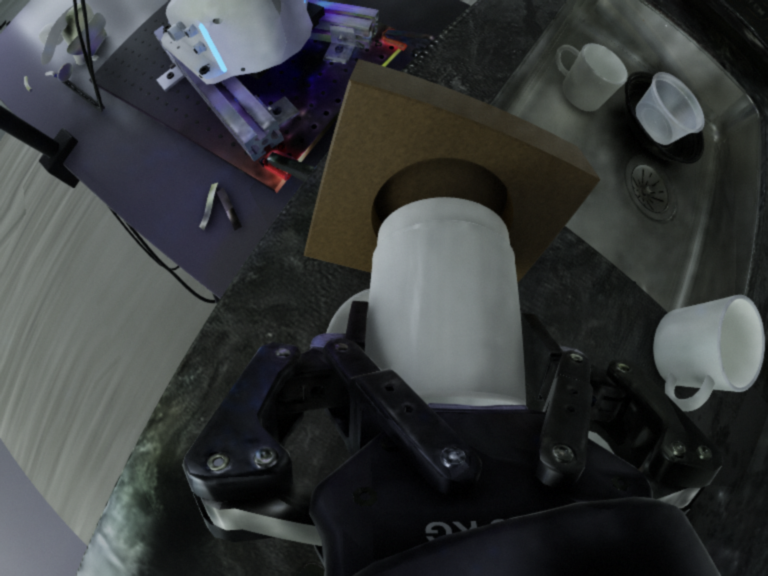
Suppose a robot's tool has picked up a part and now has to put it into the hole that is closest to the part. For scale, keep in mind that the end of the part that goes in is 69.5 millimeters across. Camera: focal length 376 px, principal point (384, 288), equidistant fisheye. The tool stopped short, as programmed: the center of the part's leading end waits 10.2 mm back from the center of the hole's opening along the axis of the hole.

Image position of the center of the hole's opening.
(442, 220)
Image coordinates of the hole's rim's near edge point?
(436, 158)
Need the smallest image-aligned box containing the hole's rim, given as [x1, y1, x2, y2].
[371, 158, 513, 269]
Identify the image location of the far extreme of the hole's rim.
(447, 269)
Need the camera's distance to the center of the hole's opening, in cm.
19.8 cm
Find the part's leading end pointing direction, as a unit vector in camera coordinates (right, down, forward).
[0.07, -0.88, 0.47]
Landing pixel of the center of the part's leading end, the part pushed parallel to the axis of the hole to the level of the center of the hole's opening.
(442, 226)
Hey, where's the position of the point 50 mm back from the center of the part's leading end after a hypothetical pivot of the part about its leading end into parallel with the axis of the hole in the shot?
(449, 318)
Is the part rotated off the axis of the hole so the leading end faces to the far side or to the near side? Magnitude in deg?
Near side, 12°
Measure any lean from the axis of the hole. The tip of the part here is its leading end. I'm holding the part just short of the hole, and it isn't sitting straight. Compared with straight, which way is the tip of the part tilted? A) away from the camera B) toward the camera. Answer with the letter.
B
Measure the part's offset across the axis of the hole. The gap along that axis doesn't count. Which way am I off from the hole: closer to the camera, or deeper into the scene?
Deeper into the scene.
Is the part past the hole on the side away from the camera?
Yes
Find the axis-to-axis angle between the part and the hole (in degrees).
13°
